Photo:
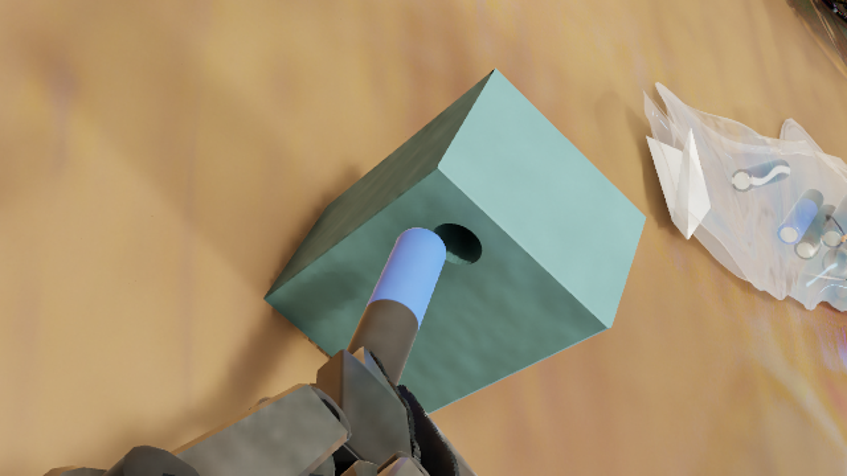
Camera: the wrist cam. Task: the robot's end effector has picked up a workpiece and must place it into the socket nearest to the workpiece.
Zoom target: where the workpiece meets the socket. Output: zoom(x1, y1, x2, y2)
zoom(270, 60, 540, 330)
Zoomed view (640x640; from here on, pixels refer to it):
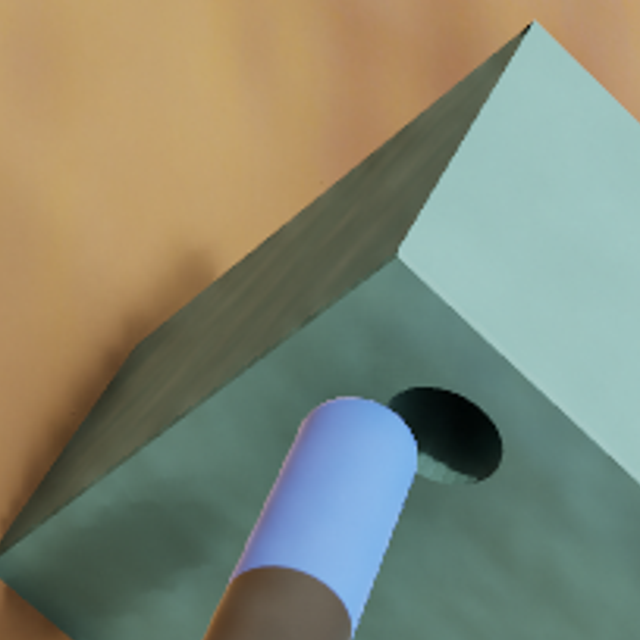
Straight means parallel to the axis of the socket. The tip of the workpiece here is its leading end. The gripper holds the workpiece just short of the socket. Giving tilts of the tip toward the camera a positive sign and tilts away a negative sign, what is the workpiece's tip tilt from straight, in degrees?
-9°
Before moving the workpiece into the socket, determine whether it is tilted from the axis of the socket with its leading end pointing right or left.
left
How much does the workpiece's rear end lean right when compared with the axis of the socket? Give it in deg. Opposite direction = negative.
4
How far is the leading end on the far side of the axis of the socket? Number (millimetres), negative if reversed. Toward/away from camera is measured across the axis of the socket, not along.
-3.4
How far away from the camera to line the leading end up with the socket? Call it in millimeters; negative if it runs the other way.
3.4
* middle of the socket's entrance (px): (442, 436)
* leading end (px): (362, 438)
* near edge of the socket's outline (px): (464, 397)
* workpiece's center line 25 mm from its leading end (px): (284, 624)
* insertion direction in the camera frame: [0.35, -0.63, 0.69]
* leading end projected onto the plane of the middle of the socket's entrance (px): (394, 380)
